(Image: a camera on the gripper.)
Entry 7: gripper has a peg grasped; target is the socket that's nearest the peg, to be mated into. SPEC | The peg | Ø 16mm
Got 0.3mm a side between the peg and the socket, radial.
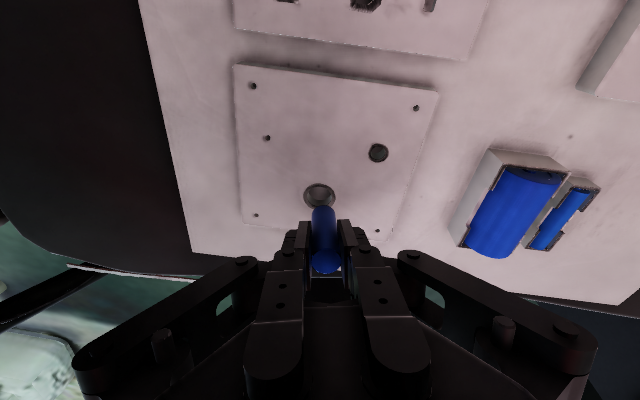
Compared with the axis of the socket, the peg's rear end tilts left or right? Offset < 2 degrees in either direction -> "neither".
Right

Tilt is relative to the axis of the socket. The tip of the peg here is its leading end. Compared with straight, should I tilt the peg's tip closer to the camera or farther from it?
Closer to the camera.

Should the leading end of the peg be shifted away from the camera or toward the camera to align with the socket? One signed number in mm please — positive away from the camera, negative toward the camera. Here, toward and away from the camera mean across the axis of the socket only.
-7

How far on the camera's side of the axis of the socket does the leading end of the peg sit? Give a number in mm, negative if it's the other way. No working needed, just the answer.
-7

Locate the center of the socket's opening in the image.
(319, 197)

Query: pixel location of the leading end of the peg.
(323, 215)

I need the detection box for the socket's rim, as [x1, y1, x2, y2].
[307, 186, 331, 207]

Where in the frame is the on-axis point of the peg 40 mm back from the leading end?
(325, 250)

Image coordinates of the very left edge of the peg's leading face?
(311, 214)

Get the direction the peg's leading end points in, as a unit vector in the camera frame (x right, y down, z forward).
[-0.02, -0.42, 0.91]

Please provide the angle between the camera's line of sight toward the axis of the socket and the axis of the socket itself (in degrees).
34 degrees

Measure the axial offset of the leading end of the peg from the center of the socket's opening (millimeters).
11 mm

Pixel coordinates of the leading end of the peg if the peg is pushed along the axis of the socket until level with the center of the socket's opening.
(324, 206)

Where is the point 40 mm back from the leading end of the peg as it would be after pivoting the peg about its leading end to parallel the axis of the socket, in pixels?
(319, 260)

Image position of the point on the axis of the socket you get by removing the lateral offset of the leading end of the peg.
(318, 206)
